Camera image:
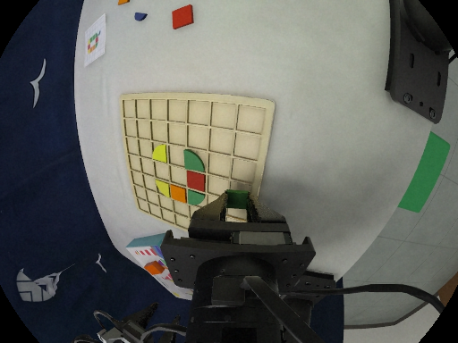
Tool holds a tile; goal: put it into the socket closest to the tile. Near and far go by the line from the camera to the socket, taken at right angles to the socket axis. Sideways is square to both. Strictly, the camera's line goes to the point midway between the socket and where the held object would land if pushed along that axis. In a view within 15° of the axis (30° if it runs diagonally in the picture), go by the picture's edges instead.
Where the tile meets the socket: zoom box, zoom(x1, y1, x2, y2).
zoom(200, 130, 300, 230)
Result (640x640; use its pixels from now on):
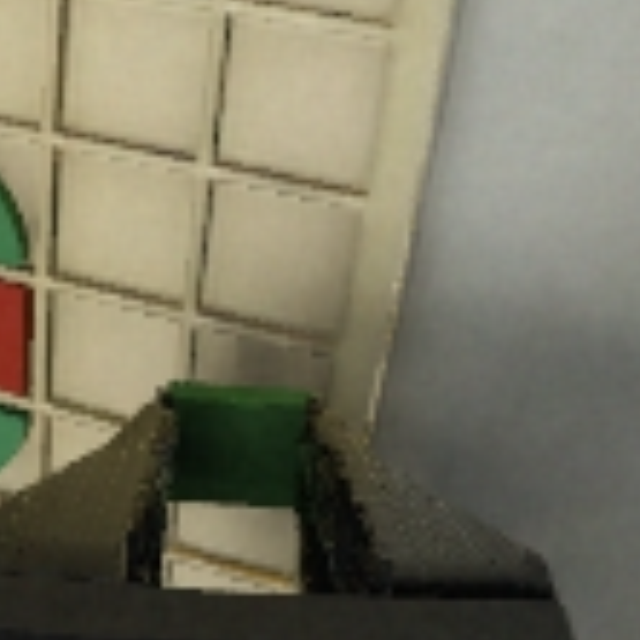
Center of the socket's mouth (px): [255, 404]
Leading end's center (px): [236, 438]
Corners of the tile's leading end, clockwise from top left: [167, 379], [317, 389], [299, 492], [161, 483]
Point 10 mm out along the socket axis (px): [239, 433]
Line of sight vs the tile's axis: 44°
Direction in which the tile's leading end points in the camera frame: [0.04, -0.57, 0.82]
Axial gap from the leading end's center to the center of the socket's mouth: 11.5 mm
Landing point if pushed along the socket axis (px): [254, 404]
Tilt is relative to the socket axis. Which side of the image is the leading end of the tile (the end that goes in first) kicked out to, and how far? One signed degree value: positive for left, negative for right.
19°
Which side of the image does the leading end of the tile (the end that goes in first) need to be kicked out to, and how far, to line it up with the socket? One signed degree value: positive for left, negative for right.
-19°
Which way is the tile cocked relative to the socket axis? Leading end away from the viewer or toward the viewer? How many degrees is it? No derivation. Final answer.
Toward, 2°
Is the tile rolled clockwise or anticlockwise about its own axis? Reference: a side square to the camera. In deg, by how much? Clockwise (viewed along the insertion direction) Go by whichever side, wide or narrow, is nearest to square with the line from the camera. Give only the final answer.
Clockwise, 4°
